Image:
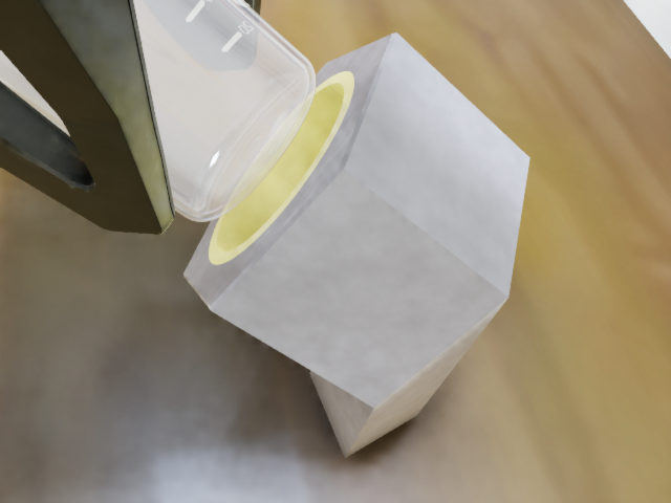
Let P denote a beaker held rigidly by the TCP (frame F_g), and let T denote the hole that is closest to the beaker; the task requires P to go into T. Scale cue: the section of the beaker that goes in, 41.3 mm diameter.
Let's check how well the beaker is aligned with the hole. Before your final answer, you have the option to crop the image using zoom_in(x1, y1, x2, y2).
zoom_in(100, 0, 420, 320)
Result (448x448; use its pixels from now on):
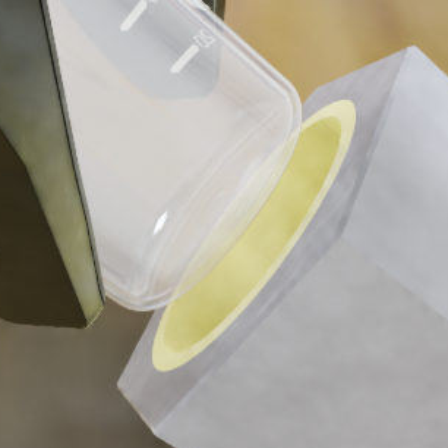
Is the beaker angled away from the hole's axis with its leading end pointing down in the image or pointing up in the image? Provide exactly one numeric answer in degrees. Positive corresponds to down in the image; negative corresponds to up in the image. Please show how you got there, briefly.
Leading end at [224, 209]
20 mm back along its center line: [113, 123]
If it were straight, that would be at [111, 125]
The difference has a component of 2.8 px up in the image
At about 7.09 px/mm, that's 2.8 / 7.09 = 0.4 mm
Its back end leans asin(0.4 / 20) = 1° that way, so its leading end points down in the image
Final answer: 1
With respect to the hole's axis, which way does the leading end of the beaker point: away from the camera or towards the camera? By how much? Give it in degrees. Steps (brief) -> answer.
If it were straight, the beaker would be seen about 79° from end-on
It's seen about 76° from end-on
Its back end leans 79 - 76 = 3° towards the camera, so its leading end points away from the camera
Final answer: 3 degrees away
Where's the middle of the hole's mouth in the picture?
[247, 232]
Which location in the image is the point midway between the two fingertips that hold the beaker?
[129, 189]
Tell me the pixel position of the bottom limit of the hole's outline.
[164, 347]
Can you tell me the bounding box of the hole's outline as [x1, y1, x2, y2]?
[163, 117, 341, 352]
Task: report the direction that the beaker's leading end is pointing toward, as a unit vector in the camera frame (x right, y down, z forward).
[0.73, 0.54, 0.43]
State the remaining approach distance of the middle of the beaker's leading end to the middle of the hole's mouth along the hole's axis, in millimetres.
5.0 mm
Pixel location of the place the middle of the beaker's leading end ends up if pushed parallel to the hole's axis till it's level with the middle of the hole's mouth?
[250, 229]
